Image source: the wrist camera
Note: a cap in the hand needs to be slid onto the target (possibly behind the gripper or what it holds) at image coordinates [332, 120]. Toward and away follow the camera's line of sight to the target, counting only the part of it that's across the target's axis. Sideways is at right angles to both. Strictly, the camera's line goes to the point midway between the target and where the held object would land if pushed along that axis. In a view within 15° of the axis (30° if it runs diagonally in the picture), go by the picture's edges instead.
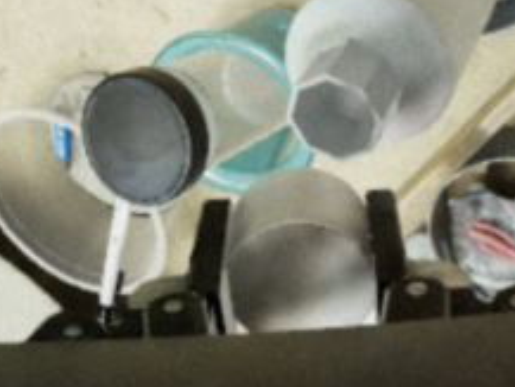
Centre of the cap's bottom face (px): [300, 228]
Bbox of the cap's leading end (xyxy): [231, 166, 370, 286]
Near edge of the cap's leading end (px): [330, 172]
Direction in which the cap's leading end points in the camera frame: [-0.09, -0.39, 0.91]
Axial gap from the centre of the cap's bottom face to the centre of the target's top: 38.9 mm
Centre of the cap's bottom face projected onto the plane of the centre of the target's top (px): [353, 140]
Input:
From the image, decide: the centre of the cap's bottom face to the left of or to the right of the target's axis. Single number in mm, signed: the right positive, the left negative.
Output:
+7.6
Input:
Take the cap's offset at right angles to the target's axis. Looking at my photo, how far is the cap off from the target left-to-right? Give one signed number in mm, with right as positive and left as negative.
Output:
+7.6 mm
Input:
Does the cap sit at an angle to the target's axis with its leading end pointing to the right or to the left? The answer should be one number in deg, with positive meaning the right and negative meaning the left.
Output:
-14.1
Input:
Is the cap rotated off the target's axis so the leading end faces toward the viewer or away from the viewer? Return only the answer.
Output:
Away
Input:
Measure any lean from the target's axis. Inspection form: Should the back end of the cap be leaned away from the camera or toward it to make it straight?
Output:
The back end should be leaned 18.7° away from the camera.
